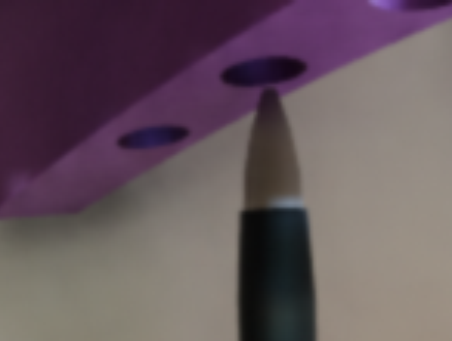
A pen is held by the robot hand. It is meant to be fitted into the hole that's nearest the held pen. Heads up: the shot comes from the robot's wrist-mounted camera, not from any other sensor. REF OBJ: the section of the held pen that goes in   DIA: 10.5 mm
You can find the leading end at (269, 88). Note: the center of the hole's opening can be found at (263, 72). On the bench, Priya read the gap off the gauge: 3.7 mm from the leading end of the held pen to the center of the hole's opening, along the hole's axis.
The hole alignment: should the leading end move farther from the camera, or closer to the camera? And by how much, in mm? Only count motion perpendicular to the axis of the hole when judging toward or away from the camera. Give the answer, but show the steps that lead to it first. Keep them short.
Leading end at (269, 88), hole at (263, 72)
Gap along the axis ≈ 3.7 mm
Pushed straight in, it lands at (265, 64)
Its miss has a component of 7.5 px closer to the camera
Scale that way ≈ 2.37 px/mm
Offset = 7.5 / 2.37 = 3.2 mm
Answer: 3.2 mm farther
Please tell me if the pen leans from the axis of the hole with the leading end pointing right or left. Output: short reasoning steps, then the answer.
Leading end at (269, 88)
30 mm back along its center line: (276, 298)
If it were straight, that would be at (299, 295)
The difference has a component of 23.4 px left
At about 7.46 px/mm, that's 23.4 / 7.46 = 3.1 mm
Its tail end leans asin(3.1 / 30) = 6° that way, so its leading end points right
Answer: right
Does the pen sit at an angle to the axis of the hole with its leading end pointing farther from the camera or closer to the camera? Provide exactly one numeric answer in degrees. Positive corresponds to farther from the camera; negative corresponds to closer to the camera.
-8
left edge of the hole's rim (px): (219, 78)
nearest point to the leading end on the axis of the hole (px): (267, 95)
